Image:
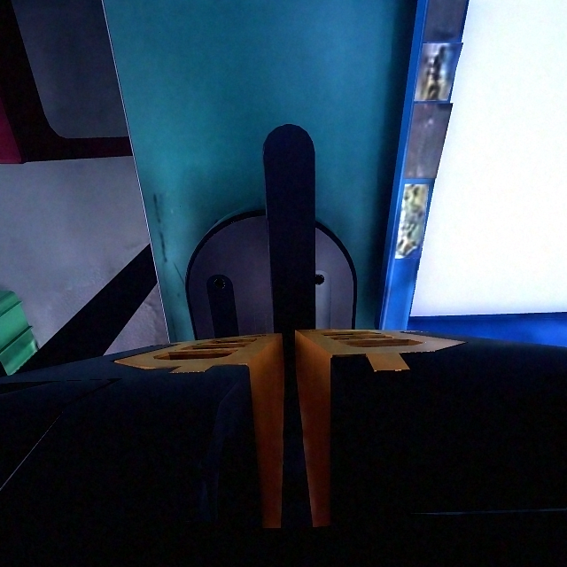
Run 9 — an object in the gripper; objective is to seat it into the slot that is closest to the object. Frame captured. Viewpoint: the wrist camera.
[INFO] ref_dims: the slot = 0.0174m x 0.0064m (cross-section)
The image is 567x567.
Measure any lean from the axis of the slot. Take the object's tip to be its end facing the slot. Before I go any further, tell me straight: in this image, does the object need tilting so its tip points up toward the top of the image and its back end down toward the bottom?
Yes
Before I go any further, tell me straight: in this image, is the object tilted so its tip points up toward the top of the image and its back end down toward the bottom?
No
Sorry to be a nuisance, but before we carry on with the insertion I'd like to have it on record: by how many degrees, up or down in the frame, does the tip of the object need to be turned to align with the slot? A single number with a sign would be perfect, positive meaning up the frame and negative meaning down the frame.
+27°
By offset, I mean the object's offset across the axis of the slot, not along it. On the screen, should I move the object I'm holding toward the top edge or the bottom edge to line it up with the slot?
bottom
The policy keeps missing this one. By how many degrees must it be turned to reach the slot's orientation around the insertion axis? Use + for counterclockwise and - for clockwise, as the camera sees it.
-14°
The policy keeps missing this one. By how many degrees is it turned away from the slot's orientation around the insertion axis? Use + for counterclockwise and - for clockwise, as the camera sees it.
14°
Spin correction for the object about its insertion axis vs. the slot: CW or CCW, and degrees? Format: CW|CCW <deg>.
CW 14
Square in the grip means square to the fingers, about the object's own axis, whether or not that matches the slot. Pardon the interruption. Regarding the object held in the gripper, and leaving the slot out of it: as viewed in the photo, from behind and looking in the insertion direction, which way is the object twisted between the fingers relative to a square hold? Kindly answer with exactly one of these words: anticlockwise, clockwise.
anticlockwise
